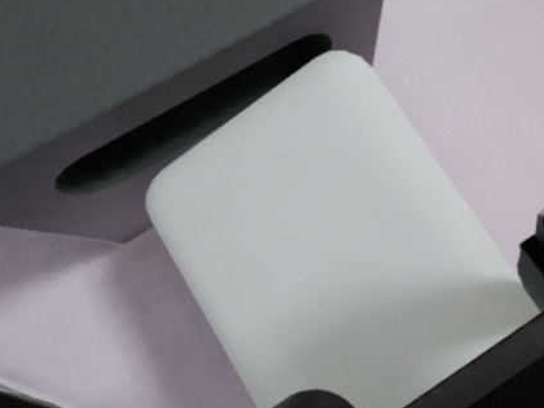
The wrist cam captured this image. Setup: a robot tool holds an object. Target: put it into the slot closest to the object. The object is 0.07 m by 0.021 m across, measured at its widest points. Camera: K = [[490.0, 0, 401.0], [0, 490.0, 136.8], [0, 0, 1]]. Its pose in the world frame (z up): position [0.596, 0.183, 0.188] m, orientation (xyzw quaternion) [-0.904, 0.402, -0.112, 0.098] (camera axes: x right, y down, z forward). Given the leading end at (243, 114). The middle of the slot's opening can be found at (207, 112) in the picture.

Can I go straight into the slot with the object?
No. Turn the object 19° clockwise, as seen from its tail end. Shift the object 7.3 mm to the left and 5.8 mm toward the viewer. Then guide it straight in.

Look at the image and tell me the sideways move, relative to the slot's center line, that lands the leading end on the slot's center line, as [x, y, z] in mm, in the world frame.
[-7.0, 1.8, 5.9]

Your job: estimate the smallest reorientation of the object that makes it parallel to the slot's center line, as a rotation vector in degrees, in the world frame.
[1, 0, 1]

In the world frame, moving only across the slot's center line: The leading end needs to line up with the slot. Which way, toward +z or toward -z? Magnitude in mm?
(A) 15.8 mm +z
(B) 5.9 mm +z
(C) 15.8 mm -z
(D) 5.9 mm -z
B

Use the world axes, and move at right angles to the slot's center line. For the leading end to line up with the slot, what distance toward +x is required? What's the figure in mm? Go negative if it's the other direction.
-7.0

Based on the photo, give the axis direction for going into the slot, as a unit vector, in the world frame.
[0.24, 0.97, 0.00]
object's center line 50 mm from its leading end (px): (345, 275)
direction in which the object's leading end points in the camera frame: [-0.56, -0.81, 0.17]
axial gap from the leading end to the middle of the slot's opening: 2.9 mm
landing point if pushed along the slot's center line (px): (238, 105)
